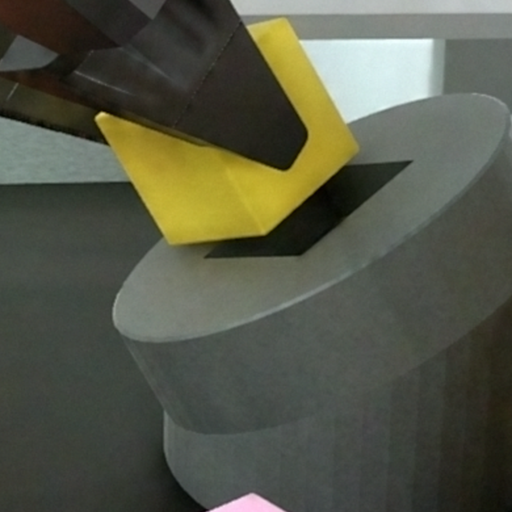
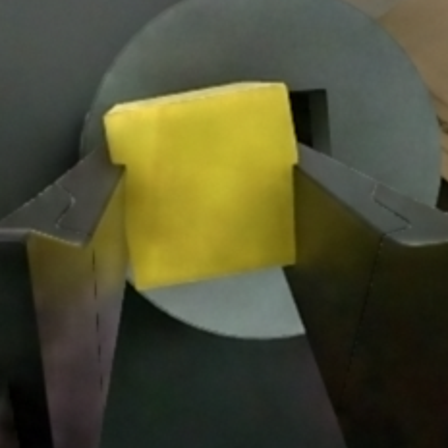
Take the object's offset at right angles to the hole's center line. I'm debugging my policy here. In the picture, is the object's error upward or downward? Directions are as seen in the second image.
Upward
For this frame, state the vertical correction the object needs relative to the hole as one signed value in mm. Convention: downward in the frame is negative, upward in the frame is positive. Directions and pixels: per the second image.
-1.7 mm
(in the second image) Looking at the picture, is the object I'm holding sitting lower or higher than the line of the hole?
higher
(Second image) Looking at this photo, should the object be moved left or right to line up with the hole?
It should be moved right.
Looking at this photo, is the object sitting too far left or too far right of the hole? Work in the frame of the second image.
It's sitting too far left.
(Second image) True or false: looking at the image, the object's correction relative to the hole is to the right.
True
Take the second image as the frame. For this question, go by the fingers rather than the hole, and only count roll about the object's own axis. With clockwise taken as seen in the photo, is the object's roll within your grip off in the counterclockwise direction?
Yes
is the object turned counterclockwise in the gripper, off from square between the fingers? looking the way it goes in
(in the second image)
yes
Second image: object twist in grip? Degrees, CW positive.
-10°
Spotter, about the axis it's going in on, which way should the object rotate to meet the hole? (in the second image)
Clockwise
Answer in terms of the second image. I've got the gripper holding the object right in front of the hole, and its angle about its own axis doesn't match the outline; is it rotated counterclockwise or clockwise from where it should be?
It's rotated 5° counterclockwise from where it should be.
